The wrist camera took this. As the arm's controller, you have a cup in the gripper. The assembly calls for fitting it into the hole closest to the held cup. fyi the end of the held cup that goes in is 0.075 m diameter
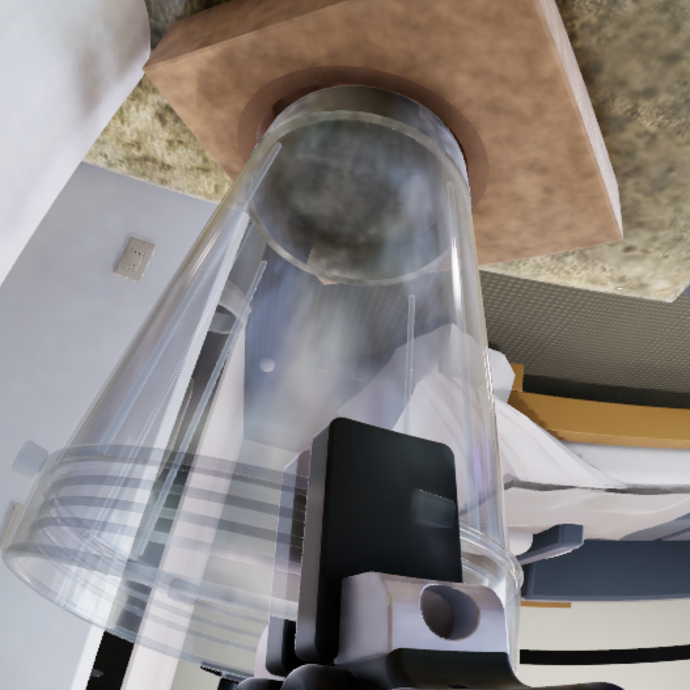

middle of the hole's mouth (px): (360, 165)
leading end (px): (363, 169)
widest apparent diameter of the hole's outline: 216 px
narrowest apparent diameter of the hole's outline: 141 px
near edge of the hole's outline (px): (379, 88)
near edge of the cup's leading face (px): (384, 86)
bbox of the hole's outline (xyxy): [256, 83, 468, 230]
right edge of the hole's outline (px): (464, 190)
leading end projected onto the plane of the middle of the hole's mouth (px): (368, 149)
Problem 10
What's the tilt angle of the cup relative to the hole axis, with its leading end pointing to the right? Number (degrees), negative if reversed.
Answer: -1
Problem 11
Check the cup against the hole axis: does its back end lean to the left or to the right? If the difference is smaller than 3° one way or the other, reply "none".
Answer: none
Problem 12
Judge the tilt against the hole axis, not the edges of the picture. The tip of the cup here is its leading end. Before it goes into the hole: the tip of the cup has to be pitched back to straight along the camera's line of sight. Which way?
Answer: Toward the lens
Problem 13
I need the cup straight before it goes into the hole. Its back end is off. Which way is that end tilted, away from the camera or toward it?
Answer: Toward the camera.
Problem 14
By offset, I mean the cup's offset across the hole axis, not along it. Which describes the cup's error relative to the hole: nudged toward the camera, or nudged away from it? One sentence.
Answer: It's nudged toward the camera.
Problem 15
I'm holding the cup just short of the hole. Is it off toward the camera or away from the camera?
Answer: It's off toward the camera.
